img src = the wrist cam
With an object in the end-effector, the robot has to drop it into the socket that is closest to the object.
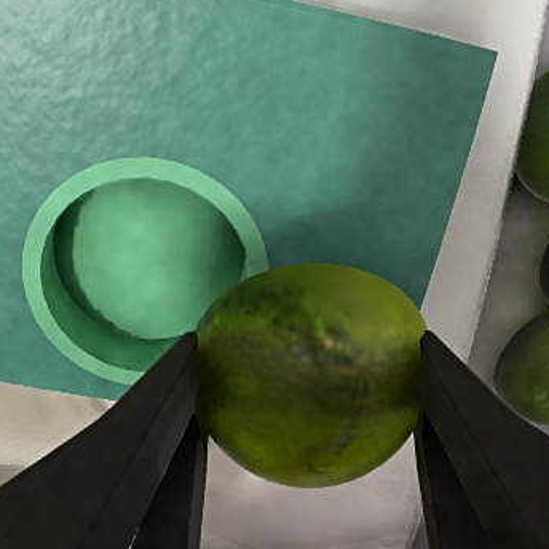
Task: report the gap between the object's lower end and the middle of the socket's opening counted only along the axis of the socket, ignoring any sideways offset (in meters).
0.0247
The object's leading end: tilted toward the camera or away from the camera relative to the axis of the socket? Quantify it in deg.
6 deg toward
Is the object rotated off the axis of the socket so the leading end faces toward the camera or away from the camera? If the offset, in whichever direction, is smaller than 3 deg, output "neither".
toward
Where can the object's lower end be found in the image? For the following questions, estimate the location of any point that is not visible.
[310, 365]
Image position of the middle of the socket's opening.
[143, 283]
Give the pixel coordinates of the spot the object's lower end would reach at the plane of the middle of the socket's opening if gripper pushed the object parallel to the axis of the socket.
[290, 298]
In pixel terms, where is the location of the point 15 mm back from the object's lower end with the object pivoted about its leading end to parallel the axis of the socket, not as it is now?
[325, 417]
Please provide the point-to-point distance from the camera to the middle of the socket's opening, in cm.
13.5 cm
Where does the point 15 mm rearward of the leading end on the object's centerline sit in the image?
[314, 424]
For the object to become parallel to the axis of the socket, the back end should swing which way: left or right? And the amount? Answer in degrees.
7 deg right
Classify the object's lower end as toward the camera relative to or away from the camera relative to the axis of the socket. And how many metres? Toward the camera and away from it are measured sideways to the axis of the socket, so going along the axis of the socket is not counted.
0.0059 m away
